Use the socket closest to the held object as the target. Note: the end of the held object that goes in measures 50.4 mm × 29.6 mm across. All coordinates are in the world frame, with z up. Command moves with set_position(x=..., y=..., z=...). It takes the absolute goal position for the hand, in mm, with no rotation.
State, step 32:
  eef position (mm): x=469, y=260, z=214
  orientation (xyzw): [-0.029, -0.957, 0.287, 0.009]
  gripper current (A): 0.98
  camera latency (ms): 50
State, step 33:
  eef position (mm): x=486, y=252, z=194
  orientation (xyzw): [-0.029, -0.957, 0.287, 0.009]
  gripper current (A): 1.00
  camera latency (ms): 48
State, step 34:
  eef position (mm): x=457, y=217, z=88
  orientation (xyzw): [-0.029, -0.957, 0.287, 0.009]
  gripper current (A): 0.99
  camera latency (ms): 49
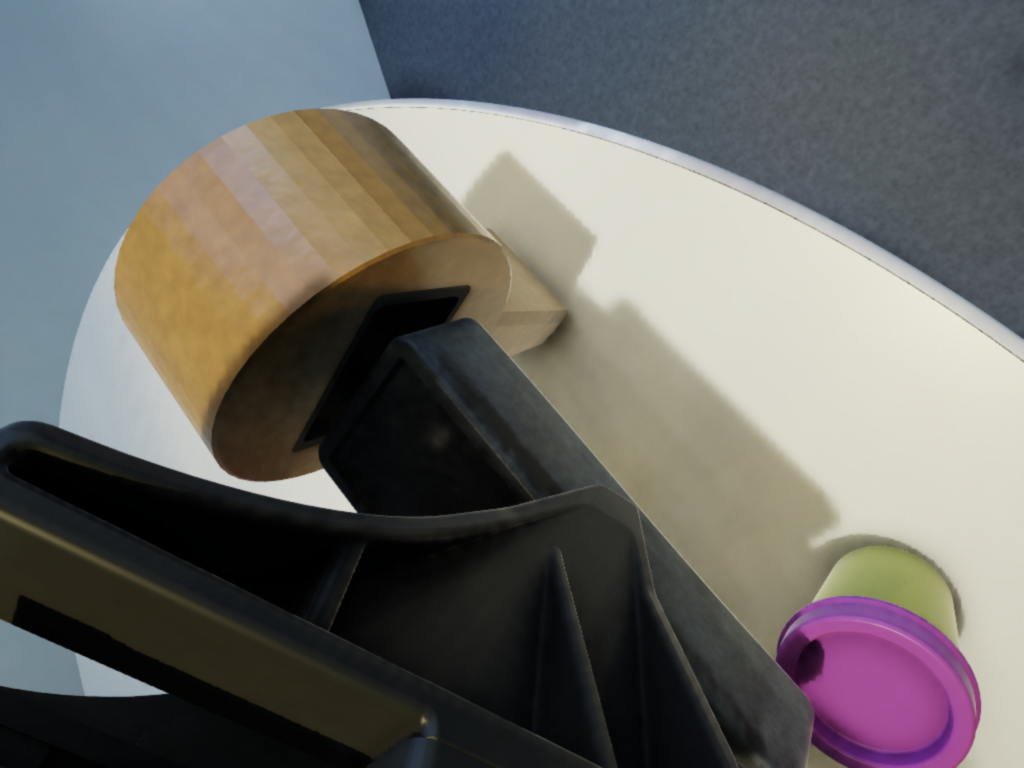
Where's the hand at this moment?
x=457, y=217, z=88

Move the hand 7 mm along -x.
set_position(x=450, y=217, z=88)

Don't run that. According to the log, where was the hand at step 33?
x=486, y=252, z=194
